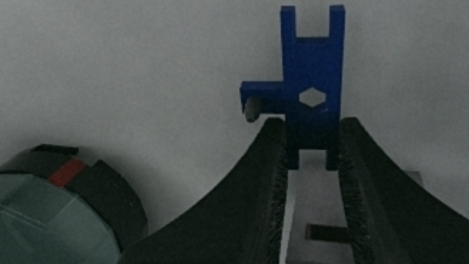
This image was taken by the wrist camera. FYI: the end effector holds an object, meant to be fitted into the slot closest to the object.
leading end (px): (312, 165)
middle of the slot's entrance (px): (337, 234)
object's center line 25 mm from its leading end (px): (312, 111)
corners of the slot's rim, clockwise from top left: (310, 224), (364, 230), (366, 244), (309, 238)
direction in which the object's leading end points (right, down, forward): [0.04, 0.87, 0.50]
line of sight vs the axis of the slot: 44°
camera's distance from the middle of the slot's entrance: 13.7 cm
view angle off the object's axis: 43°
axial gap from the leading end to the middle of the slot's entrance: 20 mm
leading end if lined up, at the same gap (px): (338, 188)
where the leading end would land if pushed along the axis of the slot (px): (312, 208)
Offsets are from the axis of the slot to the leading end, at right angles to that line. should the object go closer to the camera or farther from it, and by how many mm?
closer to the camera, 11 mm
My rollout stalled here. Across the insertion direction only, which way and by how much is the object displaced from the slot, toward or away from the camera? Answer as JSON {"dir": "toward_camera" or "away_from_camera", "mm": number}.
{"dir": "away_from_camera", "mm": 11}
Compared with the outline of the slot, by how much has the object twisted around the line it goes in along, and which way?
Anticlockwise, 5°.
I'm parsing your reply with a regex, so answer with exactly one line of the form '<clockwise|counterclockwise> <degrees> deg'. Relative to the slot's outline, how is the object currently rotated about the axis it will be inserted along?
counterclockwise 5 deg
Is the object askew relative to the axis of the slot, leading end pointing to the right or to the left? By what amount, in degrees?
0°
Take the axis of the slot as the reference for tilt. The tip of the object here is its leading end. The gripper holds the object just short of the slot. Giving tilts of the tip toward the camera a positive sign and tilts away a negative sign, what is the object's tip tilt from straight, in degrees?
-11°
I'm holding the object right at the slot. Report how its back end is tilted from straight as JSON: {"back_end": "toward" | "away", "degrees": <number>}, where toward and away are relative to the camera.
{"back_end": "toward", "degrees": 11}
